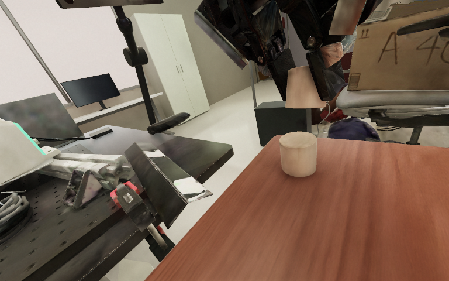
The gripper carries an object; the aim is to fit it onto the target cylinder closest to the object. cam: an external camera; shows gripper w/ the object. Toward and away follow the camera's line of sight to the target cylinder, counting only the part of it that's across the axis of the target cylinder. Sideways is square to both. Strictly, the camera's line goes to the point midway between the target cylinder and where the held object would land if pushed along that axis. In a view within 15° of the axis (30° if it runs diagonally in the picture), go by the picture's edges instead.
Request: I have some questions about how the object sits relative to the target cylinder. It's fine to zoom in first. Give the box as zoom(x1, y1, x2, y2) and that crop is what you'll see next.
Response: zoom(230, 50, 350, 170)
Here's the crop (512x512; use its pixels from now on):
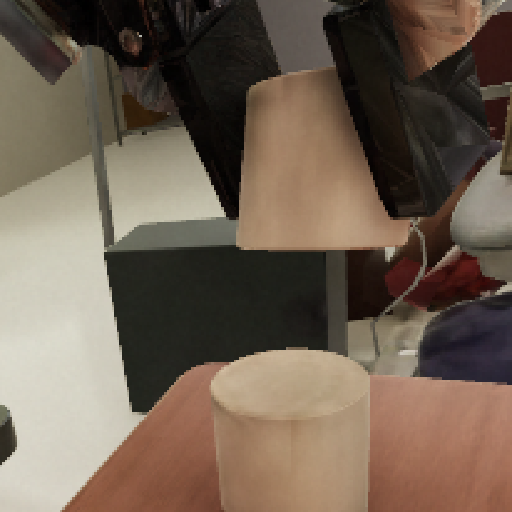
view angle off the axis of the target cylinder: 61.4°
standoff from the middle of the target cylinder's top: 23.3 mm
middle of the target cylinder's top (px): (286, 379)
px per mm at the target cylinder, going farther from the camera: 2.4
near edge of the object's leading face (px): (322, 250)
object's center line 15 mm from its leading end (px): (324, 163)
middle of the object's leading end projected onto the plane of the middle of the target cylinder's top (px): (320, 354)
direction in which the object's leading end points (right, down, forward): [0.04, 0.97, 0.25]
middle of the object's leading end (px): (317, 245)
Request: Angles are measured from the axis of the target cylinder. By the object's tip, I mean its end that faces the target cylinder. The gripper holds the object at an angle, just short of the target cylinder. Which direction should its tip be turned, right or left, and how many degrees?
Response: Right, 6.7 degrees
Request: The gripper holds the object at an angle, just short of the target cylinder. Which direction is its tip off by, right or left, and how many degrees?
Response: Left, 6.7 degrees
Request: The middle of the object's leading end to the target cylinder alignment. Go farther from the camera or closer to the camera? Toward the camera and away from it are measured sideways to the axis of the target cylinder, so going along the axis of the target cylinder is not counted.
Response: closer
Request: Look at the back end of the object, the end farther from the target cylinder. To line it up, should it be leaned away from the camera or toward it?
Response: Toward it
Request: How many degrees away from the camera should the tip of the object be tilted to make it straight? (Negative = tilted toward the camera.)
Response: 15.1°
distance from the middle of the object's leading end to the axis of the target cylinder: 12.3 mm
